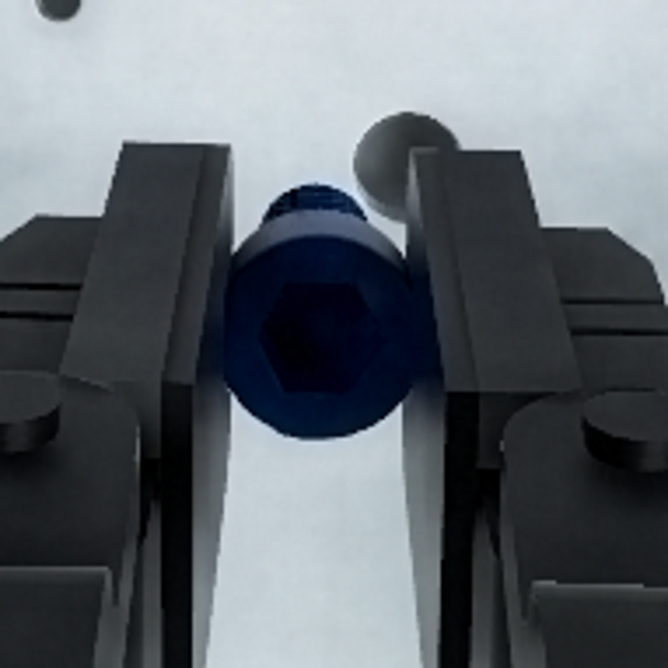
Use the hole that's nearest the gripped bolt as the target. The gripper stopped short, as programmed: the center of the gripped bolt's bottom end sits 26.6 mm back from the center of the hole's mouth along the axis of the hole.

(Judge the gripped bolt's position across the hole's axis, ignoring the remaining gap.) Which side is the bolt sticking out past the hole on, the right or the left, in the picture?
left
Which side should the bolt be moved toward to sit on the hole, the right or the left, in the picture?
right
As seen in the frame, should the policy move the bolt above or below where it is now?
Above
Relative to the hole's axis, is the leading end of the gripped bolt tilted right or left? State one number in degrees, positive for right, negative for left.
-1
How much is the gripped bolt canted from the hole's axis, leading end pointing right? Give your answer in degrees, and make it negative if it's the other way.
-1
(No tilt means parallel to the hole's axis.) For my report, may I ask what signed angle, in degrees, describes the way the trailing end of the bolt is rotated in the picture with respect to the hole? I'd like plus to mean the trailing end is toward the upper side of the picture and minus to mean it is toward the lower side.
-4°
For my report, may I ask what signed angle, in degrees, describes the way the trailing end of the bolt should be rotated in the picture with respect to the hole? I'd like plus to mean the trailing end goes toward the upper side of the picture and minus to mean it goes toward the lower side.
+4°
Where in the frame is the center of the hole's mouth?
[408, 167]
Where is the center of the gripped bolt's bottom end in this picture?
[314, 239]
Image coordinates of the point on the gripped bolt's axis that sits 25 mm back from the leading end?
[318, 325]
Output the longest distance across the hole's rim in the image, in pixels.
109 px
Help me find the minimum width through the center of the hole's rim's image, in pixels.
106 px
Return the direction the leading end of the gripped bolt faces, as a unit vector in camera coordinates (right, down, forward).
[0.04, -0.07, 1.00]
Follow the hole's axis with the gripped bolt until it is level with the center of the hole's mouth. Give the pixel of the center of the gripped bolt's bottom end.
[314, 194]
